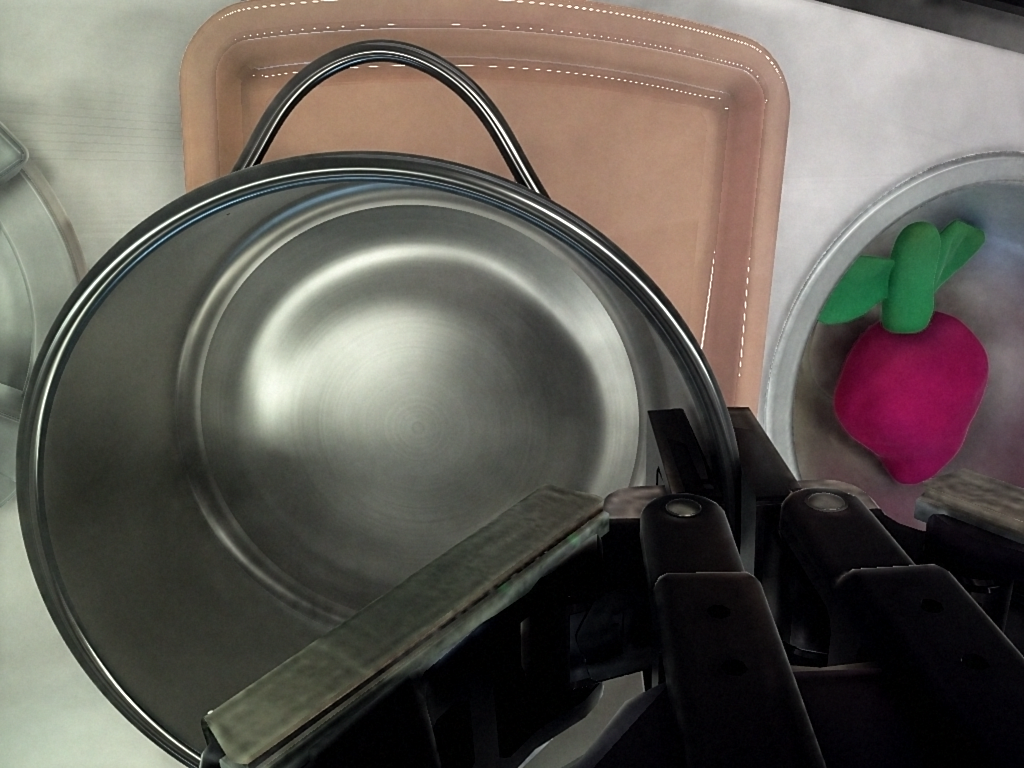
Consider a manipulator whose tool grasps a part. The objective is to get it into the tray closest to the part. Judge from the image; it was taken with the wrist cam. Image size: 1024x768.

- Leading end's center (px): (418, 426)
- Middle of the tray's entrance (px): (500, 442)
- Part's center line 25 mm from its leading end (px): (401, 467)
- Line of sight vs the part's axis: 21 degrees
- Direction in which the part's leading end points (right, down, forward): [0.04, -0.28, 0.96]
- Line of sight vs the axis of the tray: 24 degrees
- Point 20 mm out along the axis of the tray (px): (520, 469)
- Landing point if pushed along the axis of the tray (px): (402, 396)
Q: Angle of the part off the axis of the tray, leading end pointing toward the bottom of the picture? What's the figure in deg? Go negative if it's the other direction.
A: -1
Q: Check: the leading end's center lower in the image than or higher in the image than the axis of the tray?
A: Higher
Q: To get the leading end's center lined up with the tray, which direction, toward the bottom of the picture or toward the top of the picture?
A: Down
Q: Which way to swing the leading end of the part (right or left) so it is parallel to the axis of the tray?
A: Left
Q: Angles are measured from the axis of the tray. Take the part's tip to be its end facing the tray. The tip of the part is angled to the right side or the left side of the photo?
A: It is angled to the right side.
